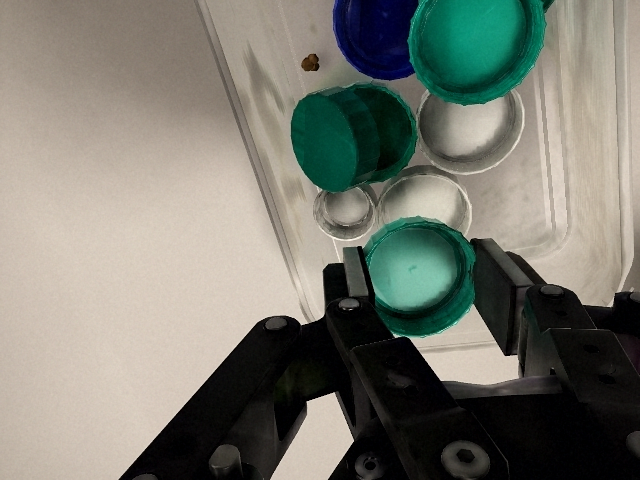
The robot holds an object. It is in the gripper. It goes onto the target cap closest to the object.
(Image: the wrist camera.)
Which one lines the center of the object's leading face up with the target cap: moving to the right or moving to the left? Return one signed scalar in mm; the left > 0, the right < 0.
-3.7
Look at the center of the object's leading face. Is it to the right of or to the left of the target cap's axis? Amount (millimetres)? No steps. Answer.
left, 3.7 mm
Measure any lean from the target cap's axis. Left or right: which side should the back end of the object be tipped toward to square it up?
Left
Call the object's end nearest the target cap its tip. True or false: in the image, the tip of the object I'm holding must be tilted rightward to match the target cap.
True
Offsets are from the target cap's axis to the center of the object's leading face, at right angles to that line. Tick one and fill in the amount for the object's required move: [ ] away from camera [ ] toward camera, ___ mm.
Toward camera, 2.0 mm
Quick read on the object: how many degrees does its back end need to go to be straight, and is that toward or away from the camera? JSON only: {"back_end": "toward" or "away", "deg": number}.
{"back_end": "away", "deg": 11}
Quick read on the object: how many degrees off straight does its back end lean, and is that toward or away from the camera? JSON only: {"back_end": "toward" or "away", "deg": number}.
{"back_end": "toward", "deg": 11}
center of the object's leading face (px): (412, 269)
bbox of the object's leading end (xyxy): [356, 215, 469, 320]
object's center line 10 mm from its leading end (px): (418, 279)
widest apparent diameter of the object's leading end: 114 px
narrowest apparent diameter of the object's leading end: 104 px
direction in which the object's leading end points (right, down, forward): [-0.01, -0.28, 0.96]
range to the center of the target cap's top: 20.7 cm
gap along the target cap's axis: 39.7 mm
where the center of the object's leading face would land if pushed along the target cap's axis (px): (413, 221)
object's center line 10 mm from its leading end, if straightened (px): (412, 284)
